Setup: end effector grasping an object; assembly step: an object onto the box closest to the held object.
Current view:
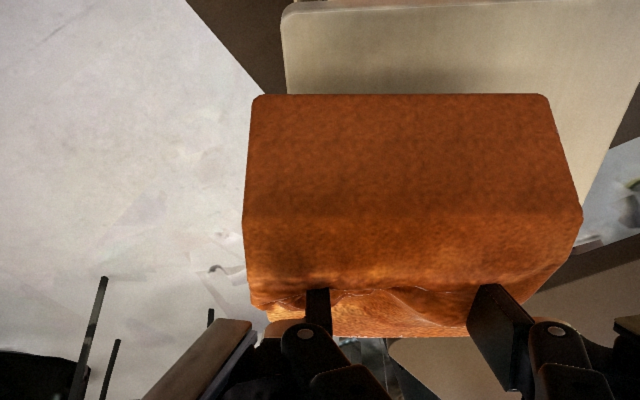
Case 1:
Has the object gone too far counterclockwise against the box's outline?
No
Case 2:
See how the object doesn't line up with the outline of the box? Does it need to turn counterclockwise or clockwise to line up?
counterclockwise
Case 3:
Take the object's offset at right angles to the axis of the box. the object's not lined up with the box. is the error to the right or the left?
to the left
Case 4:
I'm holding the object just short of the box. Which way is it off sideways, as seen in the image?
Left.
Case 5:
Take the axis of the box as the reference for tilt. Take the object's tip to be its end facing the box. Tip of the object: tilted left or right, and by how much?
Right by 4°
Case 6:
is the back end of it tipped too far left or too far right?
left
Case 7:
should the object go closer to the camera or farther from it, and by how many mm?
farther from the camera, 18.1 mm
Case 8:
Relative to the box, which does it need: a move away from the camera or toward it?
away
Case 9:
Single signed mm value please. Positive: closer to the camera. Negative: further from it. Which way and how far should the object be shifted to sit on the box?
-18.1
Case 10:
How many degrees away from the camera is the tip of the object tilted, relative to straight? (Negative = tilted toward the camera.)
-16°
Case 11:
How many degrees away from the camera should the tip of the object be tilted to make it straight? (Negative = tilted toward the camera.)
16°
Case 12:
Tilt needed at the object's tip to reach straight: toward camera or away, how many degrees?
Away, 16°
